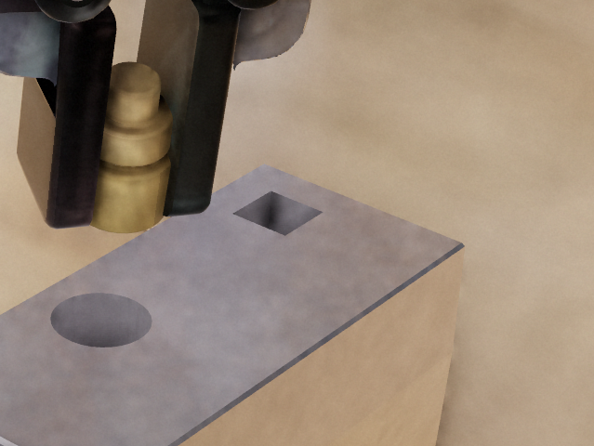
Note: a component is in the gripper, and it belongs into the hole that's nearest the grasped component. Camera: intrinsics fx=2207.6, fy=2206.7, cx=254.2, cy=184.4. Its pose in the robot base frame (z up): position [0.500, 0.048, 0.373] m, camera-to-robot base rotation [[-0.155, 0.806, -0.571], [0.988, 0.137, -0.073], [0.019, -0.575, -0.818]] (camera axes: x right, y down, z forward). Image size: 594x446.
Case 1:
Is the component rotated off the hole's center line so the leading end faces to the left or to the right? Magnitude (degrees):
4° left

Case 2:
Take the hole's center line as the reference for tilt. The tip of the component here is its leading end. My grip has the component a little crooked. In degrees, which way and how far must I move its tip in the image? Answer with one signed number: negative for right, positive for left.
-4°

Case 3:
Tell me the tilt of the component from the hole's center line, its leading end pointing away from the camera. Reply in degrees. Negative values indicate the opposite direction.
+11

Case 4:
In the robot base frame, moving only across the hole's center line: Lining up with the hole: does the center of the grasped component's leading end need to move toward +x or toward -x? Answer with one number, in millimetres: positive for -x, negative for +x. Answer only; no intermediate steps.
-1.7

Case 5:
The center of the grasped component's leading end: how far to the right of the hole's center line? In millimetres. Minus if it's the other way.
+2.0

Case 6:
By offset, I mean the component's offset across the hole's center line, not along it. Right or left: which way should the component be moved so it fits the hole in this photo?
left

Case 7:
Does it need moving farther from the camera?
No.

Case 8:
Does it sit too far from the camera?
Yes.

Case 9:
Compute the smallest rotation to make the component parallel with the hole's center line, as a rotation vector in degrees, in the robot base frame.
[6, -10, 2]

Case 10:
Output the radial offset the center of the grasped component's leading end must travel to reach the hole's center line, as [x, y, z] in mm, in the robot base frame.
[1.7, -1.7, 0.8]
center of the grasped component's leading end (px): (118, 202)
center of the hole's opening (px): (101, 319)
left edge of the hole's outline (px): (49, 318)
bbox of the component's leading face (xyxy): [68, 170, 167, 235]
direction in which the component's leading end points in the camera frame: [-0.14, 0.76, 0.63]
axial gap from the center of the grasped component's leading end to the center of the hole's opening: 20.4 mm
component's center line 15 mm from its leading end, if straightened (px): (121, 115)
